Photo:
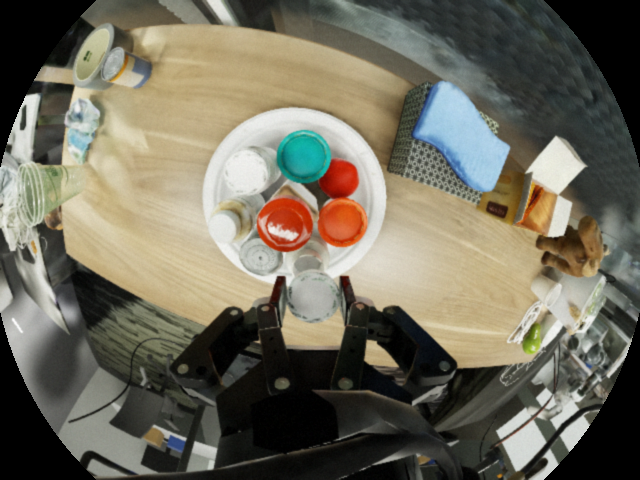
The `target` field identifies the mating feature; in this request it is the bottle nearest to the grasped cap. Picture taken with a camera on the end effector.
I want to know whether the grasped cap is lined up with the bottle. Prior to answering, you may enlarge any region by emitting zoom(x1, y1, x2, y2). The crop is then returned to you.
zoom(260, 240, 360, 340)
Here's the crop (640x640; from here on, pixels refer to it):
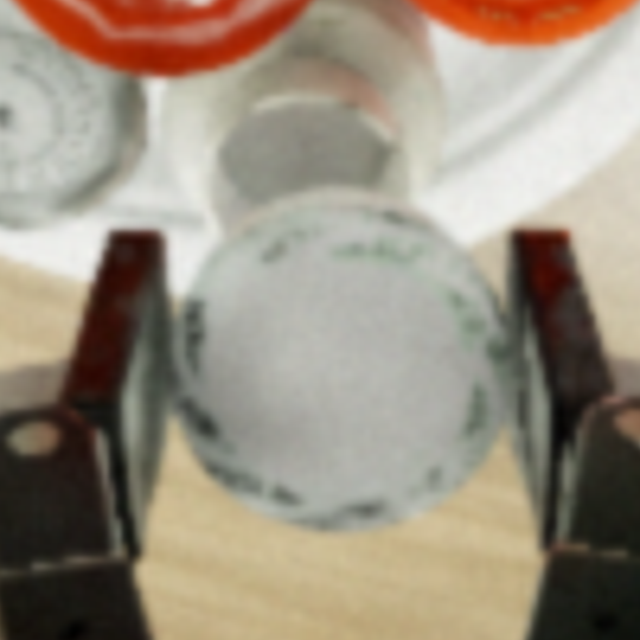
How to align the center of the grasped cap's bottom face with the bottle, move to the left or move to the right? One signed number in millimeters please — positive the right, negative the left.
-4
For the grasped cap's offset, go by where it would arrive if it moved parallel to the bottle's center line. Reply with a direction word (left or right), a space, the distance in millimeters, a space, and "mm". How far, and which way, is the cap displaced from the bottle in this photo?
right 4 mm
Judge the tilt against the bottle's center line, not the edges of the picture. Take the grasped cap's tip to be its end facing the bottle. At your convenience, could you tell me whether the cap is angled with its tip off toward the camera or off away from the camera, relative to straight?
Away
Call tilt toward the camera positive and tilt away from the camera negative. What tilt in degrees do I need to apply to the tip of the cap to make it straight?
+20°
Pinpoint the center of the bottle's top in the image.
[303, 190]
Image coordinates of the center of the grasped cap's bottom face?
[337, 336]
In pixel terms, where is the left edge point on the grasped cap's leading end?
[183, 337]
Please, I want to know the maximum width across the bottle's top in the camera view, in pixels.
214
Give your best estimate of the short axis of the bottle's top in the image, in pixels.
187
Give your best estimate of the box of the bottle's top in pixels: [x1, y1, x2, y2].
[196, 92, 409, 280]
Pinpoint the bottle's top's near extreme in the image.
[301, 92]
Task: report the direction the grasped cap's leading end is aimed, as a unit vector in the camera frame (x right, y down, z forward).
[-0.04, -0.02, 1.00]
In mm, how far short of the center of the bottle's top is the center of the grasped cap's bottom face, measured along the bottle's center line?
38 mm
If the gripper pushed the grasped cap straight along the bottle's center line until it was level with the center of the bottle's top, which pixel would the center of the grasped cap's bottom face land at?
[332, 188]
